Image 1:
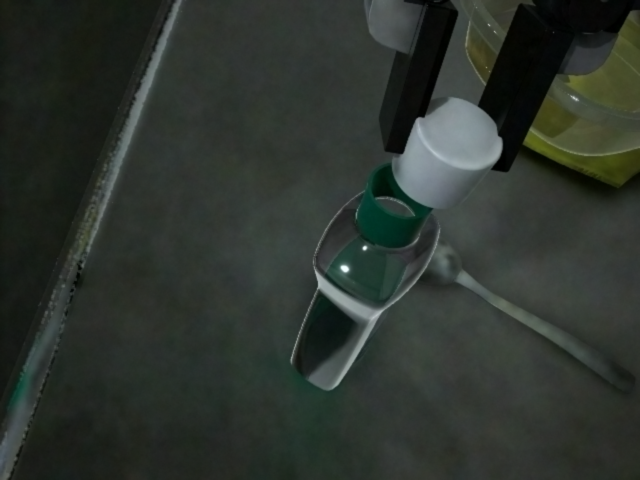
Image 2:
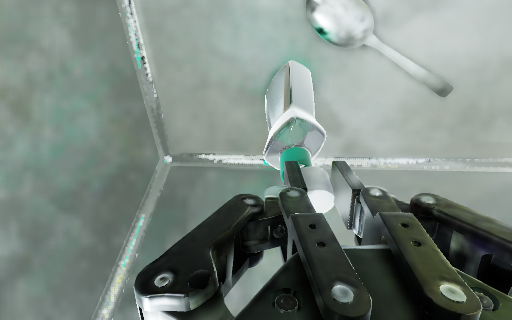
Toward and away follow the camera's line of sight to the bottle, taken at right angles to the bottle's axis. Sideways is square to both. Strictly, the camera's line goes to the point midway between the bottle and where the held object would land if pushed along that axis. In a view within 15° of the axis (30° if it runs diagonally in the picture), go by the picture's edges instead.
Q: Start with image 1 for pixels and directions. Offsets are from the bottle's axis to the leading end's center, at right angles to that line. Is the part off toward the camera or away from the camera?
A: away from the camera
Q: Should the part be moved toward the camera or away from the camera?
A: toward the camera
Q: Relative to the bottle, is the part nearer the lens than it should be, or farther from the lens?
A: Farther
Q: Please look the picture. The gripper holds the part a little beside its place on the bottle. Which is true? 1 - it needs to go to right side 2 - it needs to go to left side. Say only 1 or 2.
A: 2
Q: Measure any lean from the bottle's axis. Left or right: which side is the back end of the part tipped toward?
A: Right
